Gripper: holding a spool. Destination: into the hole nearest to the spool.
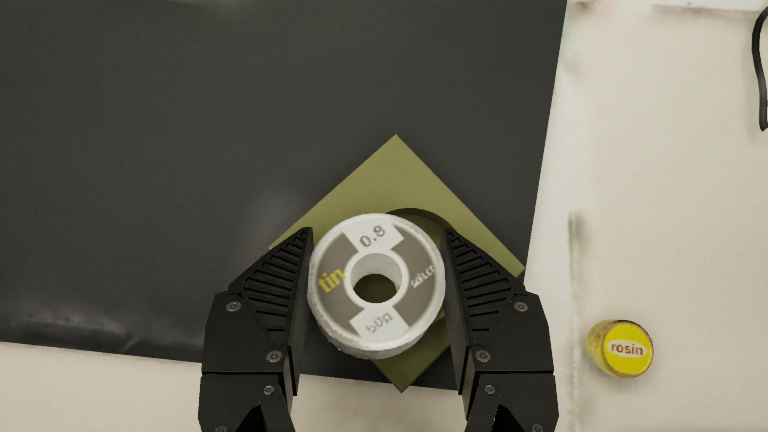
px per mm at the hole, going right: 2.1
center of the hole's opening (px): (409, 266)

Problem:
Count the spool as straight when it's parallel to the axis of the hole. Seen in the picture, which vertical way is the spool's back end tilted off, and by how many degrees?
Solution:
Up, 13°

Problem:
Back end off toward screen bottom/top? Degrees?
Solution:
Toward screen top, 13°
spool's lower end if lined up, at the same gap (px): (411, 265)

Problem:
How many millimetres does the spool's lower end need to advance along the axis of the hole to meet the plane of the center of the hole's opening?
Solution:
Unclear from nearly end-on: about 0 to 15 mm. A side view would help.
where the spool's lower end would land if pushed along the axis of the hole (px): (374, 295)
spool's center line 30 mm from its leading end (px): (377, 277)

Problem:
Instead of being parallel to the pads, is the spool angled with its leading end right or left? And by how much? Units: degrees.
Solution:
left, 2°
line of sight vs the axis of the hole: 8°
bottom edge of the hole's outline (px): (410, 328)
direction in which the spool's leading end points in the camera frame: [-0.06, 0.39, 0.92]
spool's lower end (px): (374, 295)

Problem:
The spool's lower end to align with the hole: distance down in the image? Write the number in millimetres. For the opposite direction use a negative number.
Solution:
-14.0

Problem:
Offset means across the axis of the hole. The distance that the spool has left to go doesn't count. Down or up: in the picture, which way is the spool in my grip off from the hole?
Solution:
down
